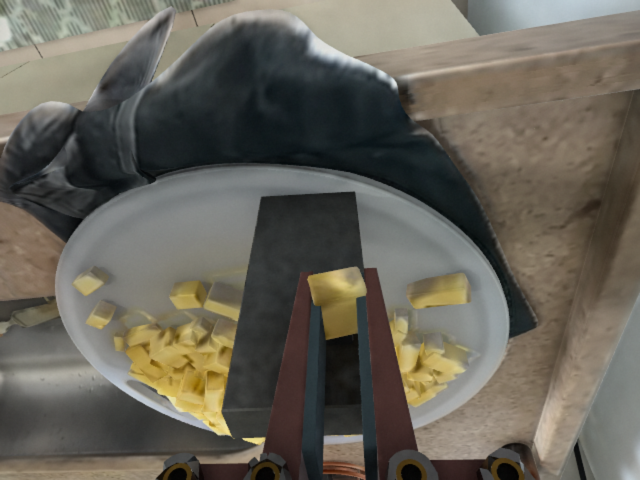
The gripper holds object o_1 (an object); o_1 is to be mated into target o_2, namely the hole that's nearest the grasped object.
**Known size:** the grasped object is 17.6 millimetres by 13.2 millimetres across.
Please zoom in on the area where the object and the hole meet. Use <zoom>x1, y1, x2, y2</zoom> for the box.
<zoom>270, 230, 450, 410</zoom>
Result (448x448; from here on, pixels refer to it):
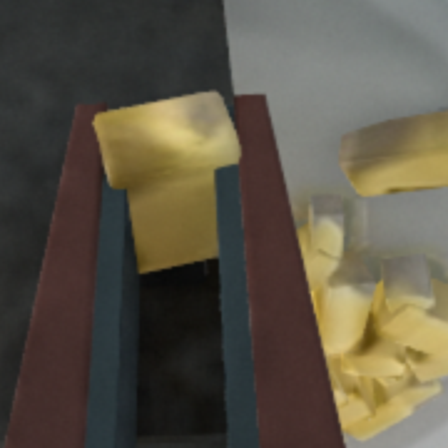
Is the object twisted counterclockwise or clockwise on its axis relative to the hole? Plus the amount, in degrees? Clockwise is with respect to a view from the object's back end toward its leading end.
12° counterclockwise
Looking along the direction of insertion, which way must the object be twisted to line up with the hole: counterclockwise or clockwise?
clockwise
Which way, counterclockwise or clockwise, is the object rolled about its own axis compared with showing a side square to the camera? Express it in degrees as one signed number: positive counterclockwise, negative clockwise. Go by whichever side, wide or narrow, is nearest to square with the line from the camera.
12
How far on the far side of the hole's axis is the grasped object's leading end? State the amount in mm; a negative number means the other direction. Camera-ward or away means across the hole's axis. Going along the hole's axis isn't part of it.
-5
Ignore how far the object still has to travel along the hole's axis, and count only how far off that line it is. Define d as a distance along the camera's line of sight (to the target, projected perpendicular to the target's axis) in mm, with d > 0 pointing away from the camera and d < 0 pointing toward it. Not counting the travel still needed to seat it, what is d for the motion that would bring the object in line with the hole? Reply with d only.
5
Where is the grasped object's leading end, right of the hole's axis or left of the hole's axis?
Right
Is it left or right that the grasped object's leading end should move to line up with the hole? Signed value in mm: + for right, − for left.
-6
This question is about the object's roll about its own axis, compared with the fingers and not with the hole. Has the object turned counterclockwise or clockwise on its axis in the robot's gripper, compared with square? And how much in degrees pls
14° counterclockwise
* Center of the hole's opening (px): x=130, y=238
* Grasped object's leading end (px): x=172, y=229
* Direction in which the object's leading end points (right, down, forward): [0.06, 0.76, 0.65]
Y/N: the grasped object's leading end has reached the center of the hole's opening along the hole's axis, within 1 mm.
No
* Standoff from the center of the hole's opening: 7 mm
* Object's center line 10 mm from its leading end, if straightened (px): x=169, y=182
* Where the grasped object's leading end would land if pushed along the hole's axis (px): x=174, y=261
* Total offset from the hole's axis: 8 mm
